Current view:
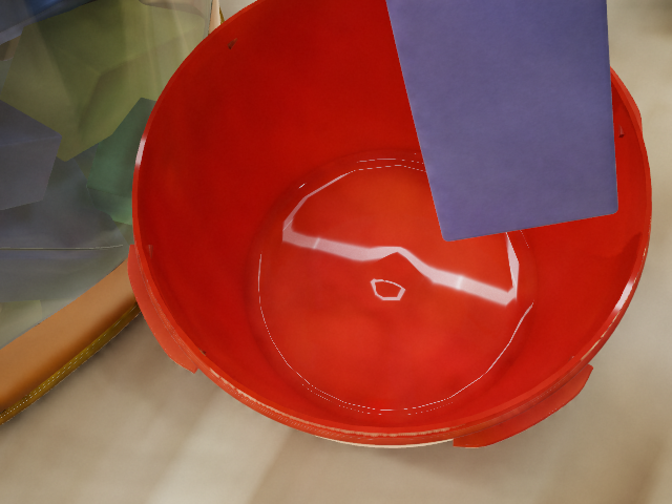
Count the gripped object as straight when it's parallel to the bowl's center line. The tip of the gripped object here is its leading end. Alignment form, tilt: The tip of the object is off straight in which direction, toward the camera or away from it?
The tip is off straight by 20° toward the camera.
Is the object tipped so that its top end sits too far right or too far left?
left
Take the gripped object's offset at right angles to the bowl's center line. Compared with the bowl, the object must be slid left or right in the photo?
Left
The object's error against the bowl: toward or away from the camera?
Toward
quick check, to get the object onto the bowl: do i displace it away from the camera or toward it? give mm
away from the camera, 12.0 mm
